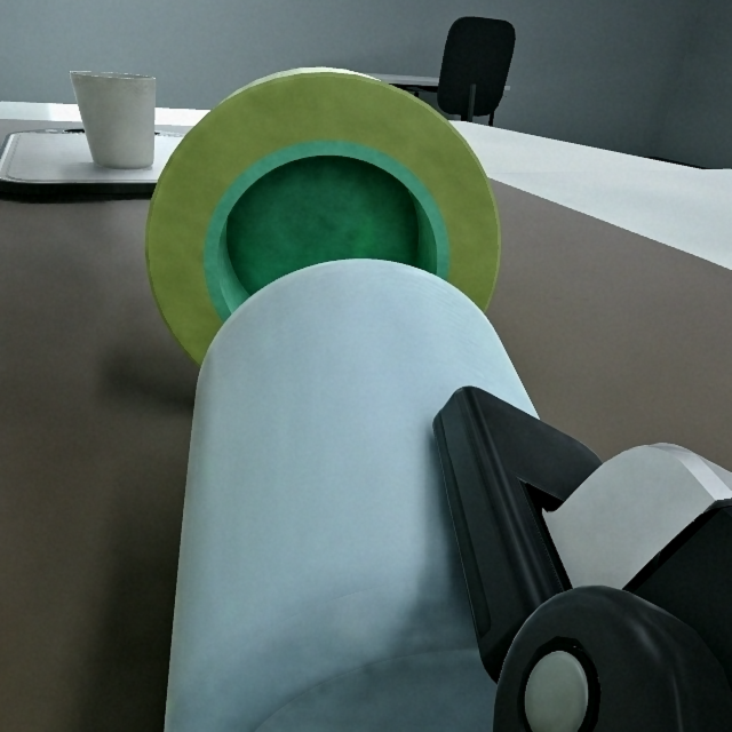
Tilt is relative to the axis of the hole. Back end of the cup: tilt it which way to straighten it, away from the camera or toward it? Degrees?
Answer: Away from the camera, 5°
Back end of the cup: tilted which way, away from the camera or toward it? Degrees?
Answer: Toward the camera, 5°
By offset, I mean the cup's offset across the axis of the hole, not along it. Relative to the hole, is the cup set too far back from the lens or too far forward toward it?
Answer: Too far back from the lens, 6 mm.
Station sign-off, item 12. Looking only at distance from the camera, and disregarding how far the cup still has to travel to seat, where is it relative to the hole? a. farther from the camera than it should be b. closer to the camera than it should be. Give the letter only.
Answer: a
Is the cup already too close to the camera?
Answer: No
